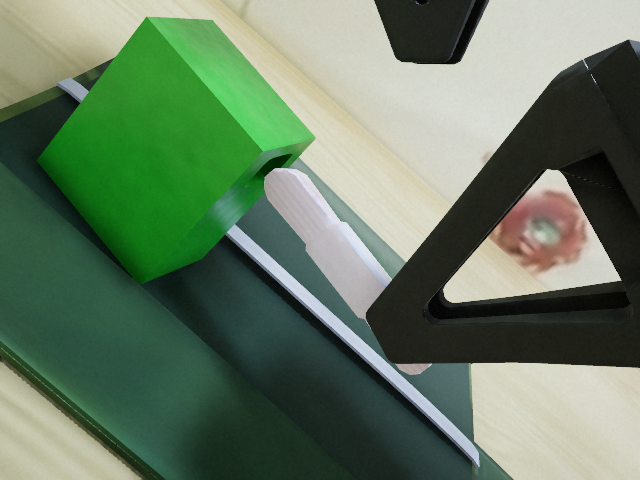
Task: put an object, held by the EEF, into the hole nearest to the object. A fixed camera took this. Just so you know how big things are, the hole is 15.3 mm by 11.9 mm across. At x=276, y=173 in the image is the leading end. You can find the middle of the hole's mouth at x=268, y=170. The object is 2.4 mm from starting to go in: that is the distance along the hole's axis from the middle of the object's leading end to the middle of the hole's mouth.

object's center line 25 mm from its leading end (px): x=335, y=247
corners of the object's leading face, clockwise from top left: x=258, y=181, x=279, y=163, x=294, y=165, x=274, y=182
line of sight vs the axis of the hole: 77.2 deg
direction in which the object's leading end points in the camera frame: [-0.61, -0.78, 0.12]
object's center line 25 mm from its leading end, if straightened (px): x=338, y=245
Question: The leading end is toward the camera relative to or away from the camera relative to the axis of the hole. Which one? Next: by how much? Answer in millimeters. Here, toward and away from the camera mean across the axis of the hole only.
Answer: 2 mm toward
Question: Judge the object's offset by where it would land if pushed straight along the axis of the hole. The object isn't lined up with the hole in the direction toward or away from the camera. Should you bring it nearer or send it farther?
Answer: Farther
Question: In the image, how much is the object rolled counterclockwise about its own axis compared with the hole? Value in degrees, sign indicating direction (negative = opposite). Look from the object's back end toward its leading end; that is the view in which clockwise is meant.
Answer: -12.7
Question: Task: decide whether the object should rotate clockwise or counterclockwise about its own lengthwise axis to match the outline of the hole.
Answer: counterclockwise
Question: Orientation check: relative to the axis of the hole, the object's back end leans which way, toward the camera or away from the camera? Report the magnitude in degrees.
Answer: 0.6 deg away
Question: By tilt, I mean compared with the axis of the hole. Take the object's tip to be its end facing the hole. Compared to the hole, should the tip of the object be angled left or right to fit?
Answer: Left.
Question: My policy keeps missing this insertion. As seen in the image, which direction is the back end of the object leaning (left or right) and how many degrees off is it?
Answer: Left, 2.6 degrees
